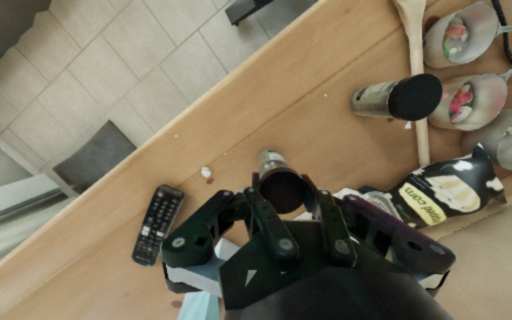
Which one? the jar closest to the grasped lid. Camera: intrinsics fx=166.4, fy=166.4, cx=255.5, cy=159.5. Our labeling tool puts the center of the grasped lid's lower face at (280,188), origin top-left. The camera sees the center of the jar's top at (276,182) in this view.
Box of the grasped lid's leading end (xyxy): [258, 166, 303, 208]
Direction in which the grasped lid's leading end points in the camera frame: [-0.01, -0.31, 0.95]
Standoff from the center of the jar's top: 26.8 mm
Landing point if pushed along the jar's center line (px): (277,176)

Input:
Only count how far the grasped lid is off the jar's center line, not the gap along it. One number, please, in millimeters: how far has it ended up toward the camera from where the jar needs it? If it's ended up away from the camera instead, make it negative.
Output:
+5.9 mm

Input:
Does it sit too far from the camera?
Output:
No.
